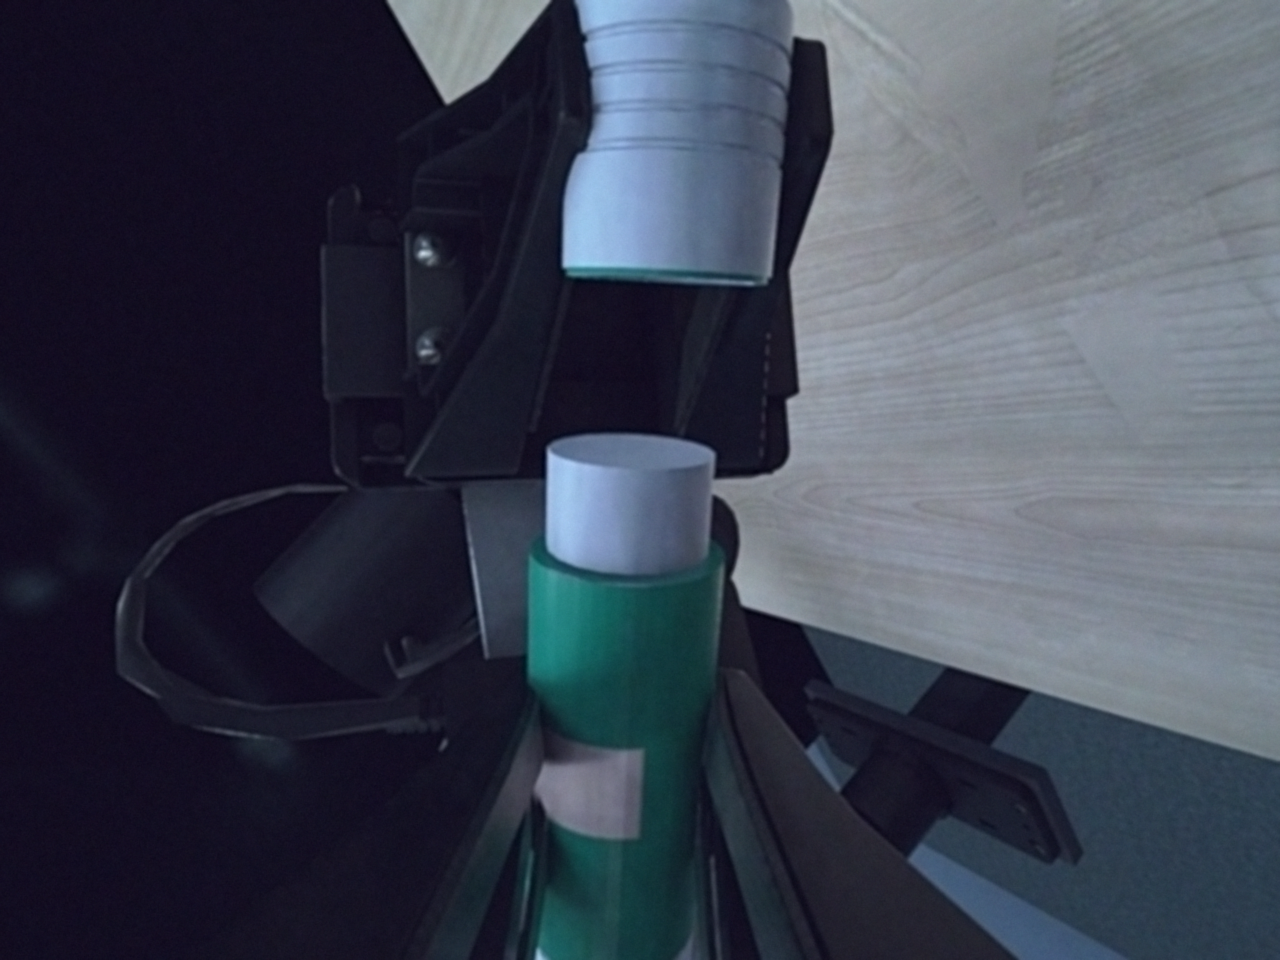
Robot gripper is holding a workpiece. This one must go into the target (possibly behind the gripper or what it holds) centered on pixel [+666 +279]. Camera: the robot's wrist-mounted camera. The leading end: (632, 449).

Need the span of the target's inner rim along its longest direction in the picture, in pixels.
177
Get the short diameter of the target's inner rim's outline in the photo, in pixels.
4
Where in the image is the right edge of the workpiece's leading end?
(715, 454)
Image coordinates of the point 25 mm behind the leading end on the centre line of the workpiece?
(623, 641)
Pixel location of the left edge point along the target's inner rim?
(577, 275)
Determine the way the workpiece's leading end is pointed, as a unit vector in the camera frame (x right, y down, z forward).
[0.05, -0.97, -0.24]
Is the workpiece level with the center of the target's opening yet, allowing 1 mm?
No
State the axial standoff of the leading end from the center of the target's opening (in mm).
19.9
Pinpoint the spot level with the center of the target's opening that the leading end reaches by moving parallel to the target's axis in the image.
(639, 277)
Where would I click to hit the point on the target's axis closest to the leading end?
(657, 441)
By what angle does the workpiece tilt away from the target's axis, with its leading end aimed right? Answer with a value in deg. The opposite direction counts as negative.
0
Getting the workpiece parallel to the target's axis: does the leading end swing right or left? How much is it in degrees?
0°
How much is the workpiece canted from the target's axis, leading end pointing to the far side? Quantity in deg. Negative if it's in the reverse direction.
0
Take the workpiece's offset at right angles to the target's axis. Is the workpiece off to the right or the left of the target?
It's off to the left.
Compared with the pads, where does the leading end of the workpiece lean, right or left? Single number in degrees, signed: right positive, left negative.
1
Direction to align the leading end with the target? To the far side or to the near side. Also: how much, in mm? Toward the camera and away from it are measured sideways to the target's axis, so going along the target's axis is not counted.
Unclear from this view: probably between 4.0 mm to the far side and 22.0 mm to the far side. I'd look again from closer, or from another side.
